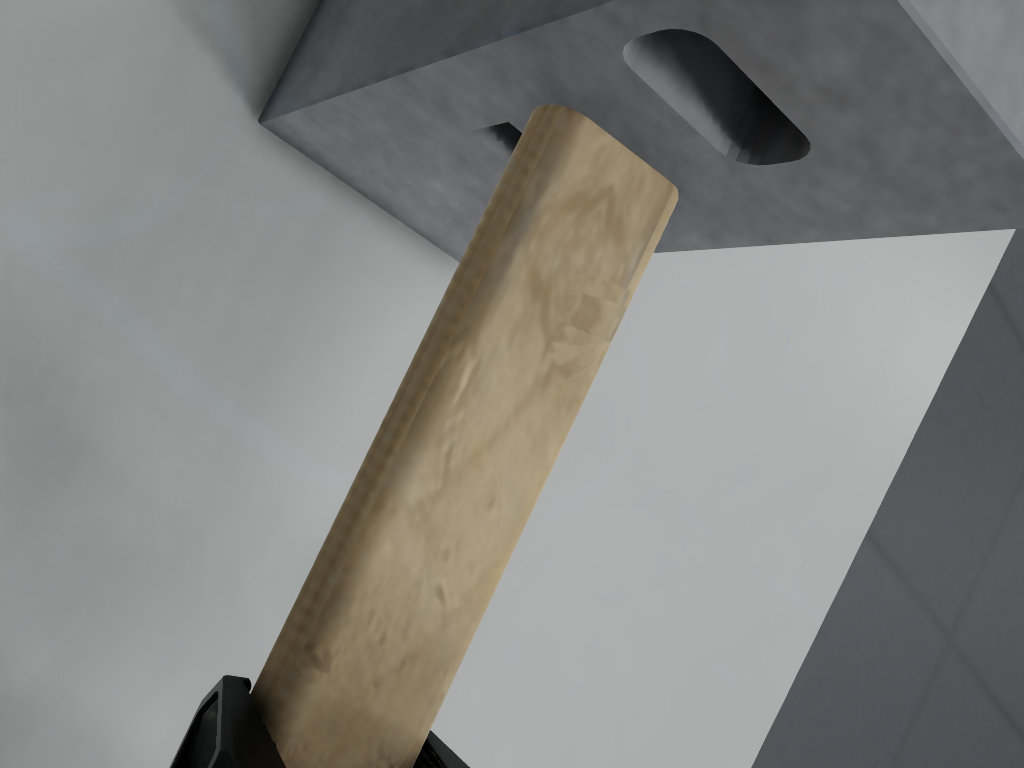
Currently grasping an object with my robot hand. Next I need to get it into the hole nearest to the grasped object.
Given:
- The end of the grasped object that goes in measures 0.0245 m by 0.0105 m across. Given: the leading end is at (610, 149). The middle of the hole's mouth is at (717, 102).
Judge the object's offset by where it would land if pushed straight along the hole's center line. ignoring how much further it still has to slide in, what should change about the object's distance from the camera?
make it closer
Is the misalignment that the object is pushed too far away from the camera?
Yes
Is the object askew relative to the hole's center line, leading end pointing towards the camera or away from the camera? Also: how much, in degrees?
8° towards
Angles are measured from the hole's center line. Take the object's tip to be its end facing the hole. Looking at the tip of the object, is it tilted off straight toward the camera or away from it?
Toward
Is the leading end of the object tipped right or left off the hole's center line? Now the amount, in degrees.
3° right
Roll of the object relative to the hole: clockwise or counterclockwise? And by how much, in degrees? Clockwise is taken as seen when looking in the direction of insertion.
1° counterclockwise
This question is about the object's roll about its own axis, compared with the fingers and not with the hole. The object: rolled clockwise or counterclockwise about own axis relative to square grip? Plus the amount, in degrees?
1° counterclockwise
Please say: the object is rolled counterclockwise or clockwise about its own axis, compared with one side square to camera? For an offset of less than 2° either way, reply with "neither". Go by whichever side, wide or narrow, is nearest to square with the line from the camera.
clockwise
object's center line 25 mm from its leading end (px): (532, 312)
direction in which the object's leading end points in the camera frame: [0.43, -0.90, 0.09]
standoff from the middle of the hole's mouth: 10 mm
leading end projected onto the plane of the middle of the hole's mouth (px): (637, 85)
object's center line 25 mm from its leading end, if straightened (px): (542, 309)
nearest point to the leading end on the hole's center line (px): (691, 167)
